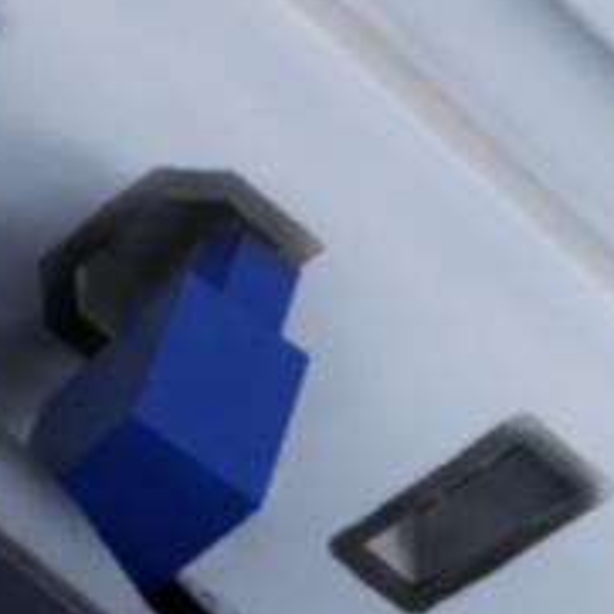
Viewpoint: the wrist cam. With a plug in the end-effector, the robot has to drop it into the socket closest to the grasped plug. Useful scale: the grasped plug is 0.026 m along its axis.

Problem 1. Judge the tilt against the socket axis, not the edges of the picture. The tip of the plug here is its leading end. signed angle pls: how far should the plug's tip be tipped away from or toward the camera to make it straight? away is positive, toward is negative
+5.9°
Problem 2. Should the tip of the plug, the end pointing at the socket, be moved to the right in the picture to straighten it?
No
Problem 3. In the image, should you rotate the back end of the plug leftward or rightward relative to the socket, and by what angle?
Rightward, 7.8°
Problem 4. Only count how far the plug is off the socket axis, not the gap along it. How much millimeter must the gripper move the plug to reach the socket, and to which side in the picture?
3.8 mm to the left
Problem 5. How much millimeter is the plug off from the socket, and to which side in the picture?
3.8 mm to the right
